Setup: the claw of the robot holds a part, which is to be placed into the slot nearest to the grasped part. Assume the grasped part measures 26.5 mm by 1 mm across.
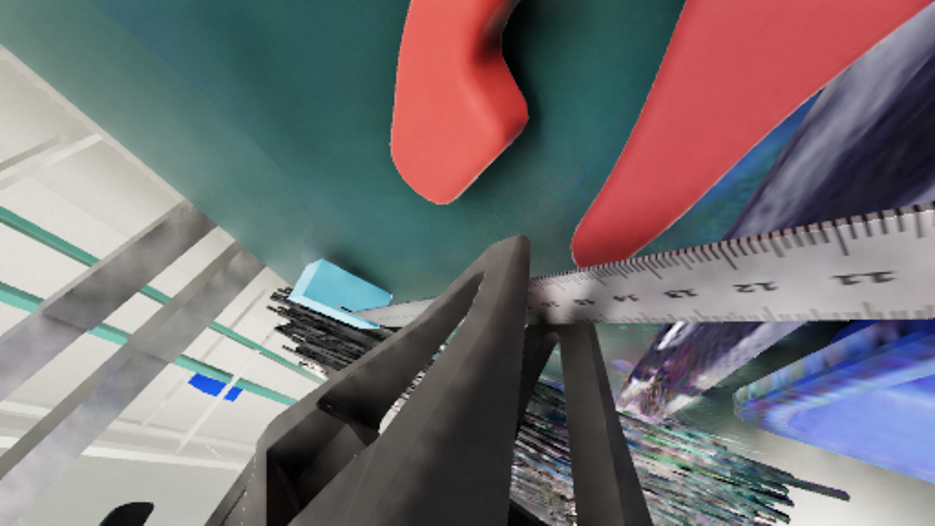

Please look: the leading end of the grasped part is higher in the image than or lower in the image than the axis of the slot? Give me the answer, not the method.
Lower
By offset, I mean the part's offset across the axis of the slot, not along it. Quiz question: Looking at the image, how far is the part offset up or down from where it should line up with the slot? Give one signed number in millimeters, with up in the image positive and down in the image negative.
-5.2 mm
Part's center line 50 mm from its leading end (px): (391, 317)
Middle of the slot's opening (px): (354, 313)
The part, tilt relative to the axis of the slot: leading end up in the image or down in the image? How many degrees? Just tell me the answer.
Down, 1°
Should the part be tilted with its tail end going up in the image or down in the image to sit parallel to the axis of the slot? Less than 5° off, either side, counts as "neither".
neither
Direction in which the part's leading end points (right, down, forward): [-0.57, 0.18, 0.80]
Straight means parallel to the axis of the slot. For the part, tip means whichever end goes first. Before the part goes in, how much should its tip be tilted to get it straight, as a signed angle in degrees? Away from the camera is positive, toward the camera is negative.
-10°
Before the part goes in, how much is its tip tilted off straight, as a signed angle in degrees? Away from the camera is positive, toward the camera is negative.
+10°
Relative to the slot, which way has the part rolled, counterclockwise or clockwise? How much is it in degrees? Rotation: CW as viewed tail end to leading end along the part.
Clockwise, 1°
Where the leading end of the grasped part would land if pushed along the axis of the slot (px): (345, 319)
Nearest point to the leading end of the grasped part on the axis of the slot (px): (377, 312)
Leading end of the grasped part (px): (367, 319)
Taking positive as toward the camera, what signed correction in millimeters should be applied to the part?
-7.9 mm
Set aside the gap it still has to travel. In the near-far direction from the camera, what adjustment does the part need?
Move it farther from the camera.
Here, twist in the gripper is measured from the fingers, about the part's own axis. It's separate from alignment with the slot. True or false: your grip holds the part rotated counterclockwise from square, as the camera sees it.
True
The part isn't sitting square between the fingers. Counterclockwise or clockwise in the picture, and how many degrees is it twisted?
Counterclockwise, 9°
